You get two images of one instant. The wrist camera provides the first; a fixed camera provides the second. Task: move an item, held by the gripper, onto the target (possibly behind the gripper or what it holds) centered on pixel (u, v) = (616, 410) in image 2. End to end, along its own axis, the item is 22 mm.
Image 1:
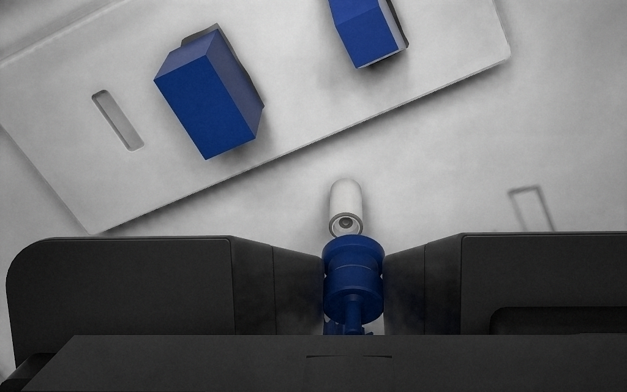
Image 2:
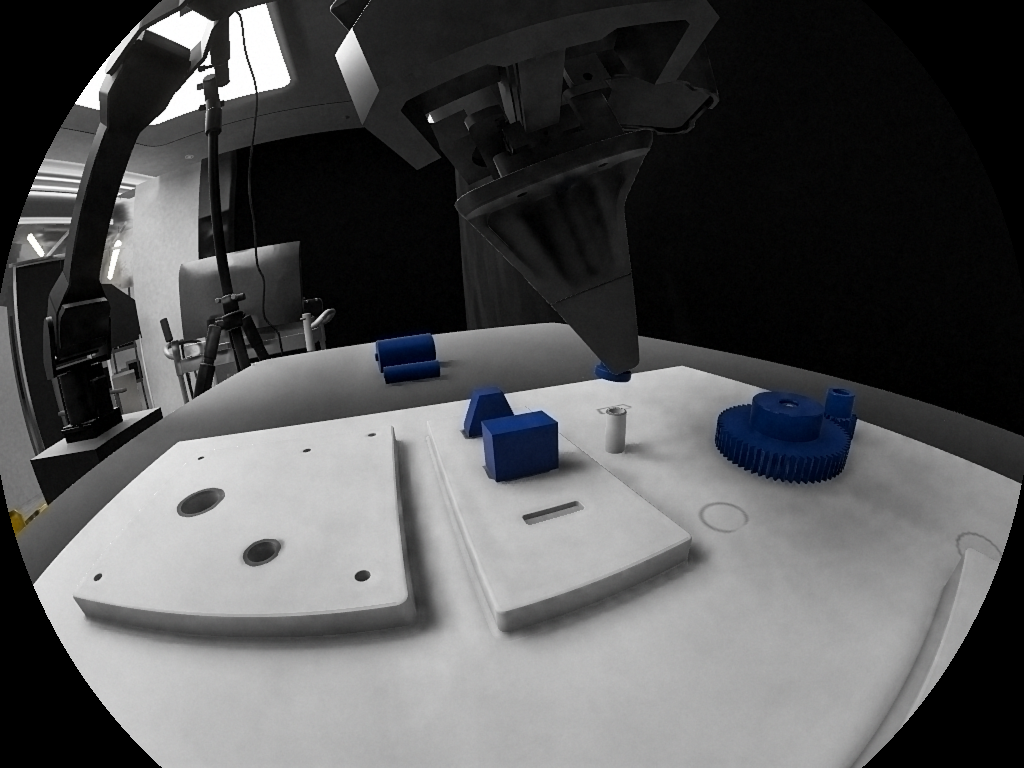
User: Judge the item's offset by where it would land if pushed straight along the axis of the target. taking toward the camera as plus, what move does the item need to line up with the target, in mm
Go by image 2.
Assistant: +1 mm
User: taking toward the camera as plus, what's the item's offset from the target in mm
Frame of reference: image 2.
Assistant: -1 mm
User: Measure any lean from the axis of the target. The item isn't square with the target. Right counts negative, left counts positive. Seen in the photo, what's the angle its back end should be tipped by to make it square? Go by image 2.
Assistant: 10°
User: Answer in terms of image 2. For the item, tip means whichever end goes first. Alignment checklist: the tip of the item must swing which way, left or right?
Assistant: right
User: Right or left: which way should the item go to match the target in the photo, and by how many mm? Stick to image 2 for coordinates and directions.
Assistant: Right, 2 mm
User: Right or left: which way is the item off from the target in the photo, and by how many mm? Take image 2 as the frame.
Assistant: Left, 2 mm
